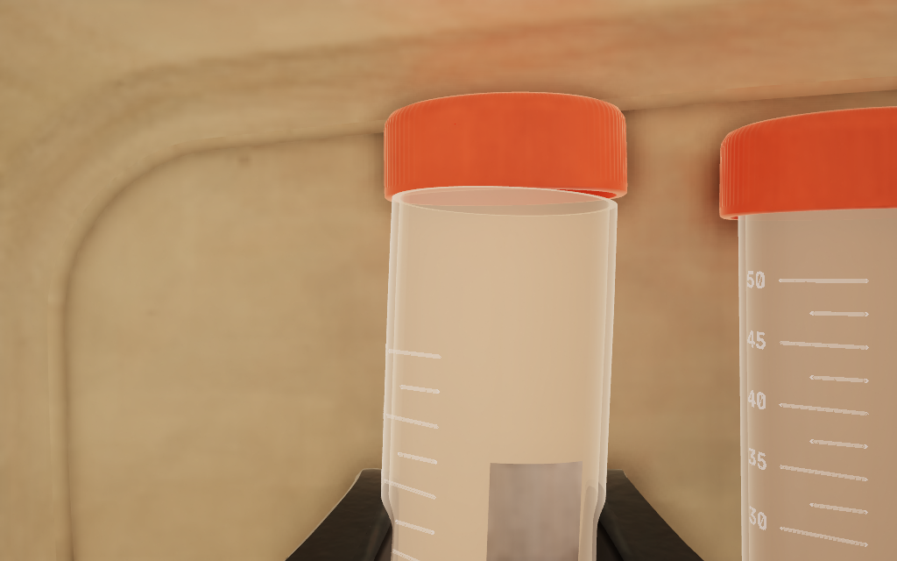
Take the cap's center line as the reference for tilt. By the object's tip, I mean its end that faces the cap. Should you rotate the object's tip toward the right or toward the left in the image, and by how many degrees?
Toward the left, 3°
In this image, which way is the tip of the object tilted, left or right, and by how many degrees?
Right, 3 degrees
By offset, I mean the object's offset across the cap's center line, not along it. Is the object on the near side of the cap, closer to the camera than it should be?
Yes
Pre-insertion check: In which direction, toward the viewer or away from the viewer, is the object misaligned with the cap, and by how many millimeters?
Toward the viewer, 10 mm
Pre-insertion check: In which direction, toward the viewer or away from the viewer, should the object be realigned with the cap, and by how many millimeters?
Away from the viewer, 10 mm
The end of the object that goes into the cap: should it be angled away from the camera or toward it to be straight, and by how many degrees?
Toward the camera, 4°
